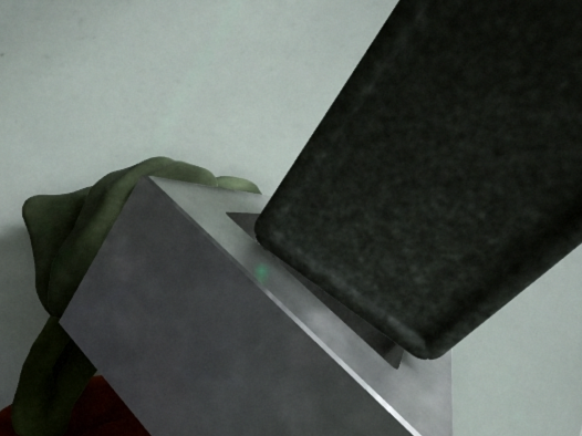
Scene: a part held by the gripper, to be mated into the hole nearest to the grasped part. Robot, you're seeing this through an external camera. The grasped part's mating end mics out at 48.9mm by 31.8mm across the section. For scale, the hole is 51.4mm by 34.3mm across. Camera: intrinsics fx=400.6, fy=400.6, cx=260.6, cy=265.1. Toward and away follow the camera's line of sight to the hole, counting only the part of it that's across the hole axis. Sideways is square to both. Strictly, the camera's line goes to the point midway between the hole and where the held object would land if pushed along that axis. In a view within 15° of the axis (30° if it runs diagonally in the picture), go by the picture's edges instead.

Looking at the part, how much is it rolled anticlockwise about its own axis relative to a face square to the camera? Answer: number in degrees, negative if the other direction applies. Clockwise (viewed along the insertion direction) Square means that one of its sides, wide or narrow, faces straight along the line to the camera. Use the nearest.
9.2

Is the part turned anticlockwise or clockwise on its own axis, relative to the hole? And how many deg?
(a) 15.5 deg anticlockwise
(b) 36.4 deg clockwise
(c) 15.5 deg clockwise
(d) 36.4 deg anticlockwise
a

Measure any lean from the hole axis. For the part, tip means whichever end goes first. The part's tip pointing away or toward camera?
away

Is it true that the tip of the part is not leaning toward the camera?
Yes

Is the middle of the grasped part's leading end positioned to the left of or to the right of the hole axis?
right
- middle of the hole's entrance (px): x=324, y=275
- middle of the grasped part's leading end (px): x=344, y=273
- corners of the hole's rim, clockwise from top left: x=221, y=210, x=278, y=214, x=411, y=330, x=397, y=371
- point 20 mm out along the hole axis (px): x=377, y=213
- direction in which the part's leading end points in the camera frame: [-0.50, 0.71, 0.50]
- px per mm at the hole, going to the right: 4.0
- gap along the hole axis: 3.9 mm
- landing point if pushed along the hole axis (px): x=334, y=284
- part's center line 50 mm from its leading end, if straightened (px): x=500, y=92
